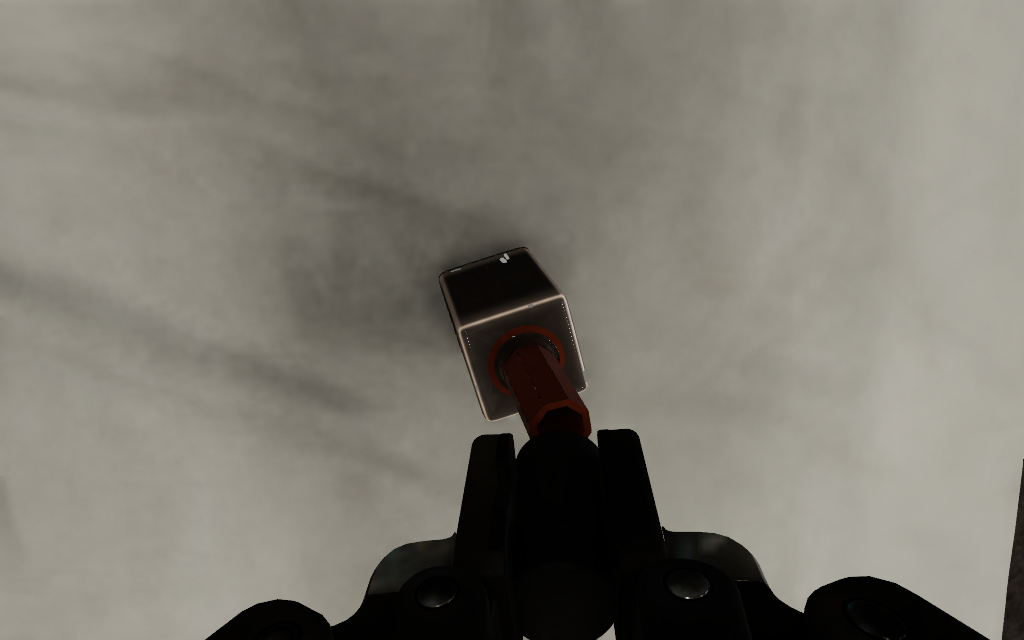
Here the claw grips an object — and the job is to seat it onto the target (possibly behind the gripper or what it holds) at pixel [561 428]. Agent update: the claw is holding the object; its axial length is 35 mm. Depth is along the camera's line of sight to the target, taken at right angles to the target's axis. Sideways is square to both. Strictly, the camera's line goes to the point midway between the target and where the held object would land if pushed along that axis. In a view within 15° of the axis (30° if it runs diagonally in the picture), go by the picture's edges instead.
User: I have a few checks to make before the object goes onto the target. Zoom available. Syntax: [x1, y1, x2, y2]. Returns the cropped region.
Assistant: [450, 350, 740, 640]
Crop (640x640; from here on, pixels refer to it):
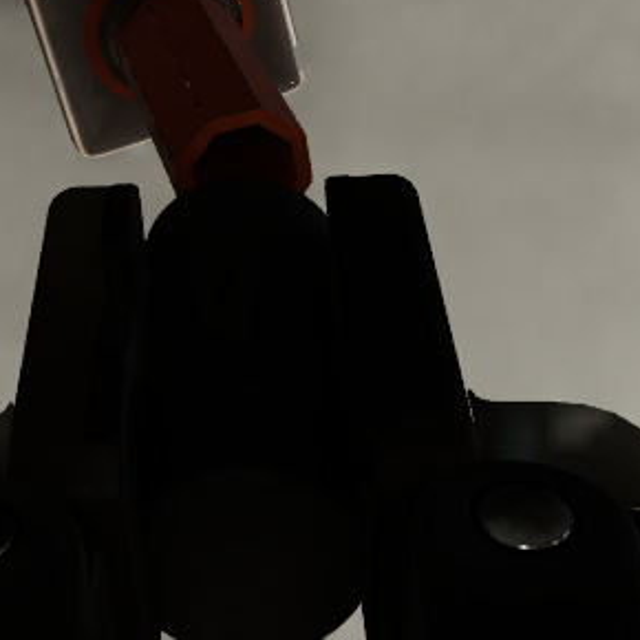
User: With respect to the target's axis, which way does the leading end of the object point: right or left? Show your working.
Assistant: Leading end at (242, 259)
30 mm back along its center line: (245, 515)
If it were straight, that would be at (350, 487)
The difference has a component of 106.7 px left
At about 14.56 px/mm, that's 106.7 / 14.56 = 7.3 mm
Its tail end leans asin(7.3 / 30) = 14° that way, so its leading end points right
Answer: Right
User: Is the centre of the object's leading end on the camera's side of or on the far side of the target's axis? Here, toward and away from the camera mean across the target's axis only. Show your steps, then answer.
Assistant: Leading end at (242, 259), target at (245, 173)
Gap along the axis ≈ 6.6 mm
Pushed straight on, it lands at (224, 220)
Its miss has a component of 33.0 px away from the camera
Scale that way ≈ 9.71 px/mm
Offset = 33.0 / 9.71 = 3.4 mm
Answer: Far side
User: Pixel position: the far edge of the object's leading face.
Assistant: (279, 335)
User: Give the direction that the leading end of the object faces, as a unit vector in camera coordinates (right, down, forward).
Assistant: [0.05, -0.41, 0.91]
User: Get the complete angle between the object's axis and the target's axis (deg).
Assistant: 14°
